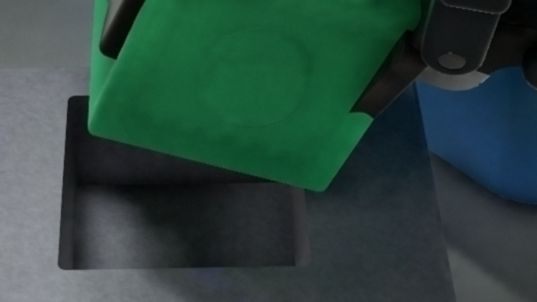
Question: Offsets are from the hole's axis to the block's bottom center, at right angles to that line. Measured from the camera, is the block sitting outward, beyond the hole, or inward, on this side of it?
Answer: Outward
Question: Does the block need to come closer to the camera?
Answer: Yes.
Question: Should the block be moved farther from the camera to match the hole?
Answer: No
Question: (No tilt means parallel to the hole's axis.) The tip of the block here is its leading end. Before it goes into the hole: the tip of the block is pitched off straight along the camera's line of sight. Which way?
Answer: Away from the lens
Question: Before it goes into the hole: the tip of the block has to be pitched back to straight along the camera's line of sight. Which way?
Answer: Toward the lens
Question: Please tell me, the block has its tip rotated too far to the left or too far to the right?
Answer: Too far to the left.
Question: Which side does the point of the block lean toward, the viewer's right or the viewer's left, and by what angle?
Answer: The viewer's left, 21°
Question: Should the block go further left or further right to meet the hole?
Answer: left
